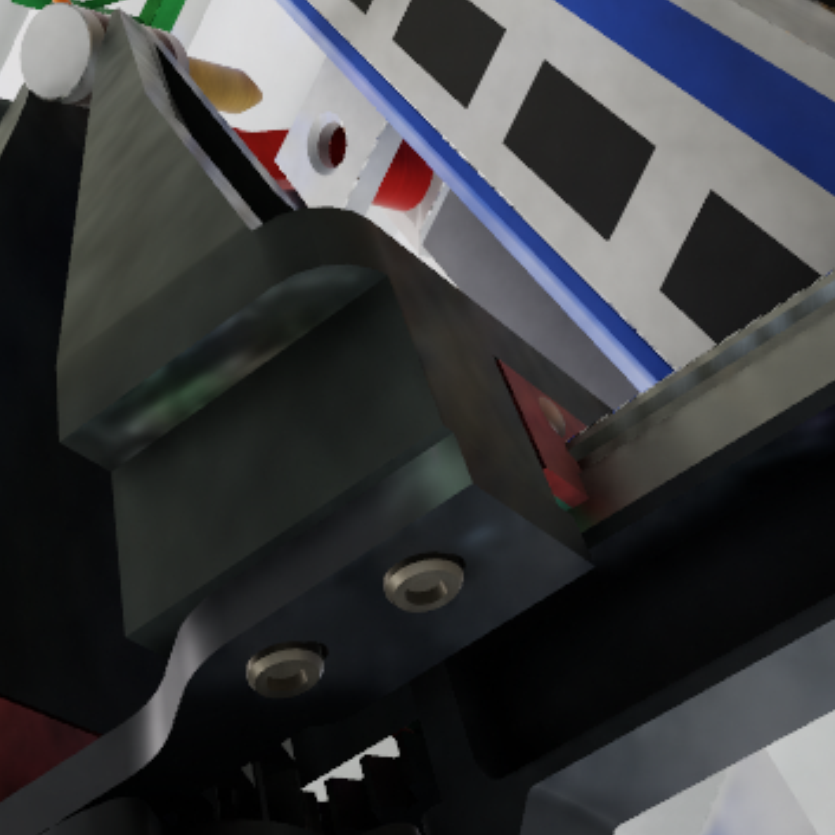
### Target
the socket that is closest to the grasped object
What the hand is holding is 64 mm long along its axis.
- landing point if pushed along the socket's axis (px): (324, 117)
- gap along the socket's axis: 18.1 mm
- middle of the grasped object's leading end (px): (255, 96)
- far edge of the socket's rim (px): (310, 138)
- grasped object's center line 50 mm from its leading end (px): (106, 62)
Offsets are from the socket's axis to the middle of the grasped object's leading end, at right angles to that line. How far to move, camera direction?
1.9 mm toward the camera.
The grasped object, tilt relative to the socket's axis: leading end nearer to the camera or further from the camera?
further
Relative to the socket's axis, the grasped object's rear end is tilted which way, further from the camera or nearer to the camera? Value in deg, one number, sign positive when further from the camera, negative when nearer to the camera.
-23
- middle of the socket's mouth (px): (326, 144)
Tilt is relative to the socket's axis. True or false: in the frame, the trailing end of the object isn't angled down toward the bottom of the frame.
False
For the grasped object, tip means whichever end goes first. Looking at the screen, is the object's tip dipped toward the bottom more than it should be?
No
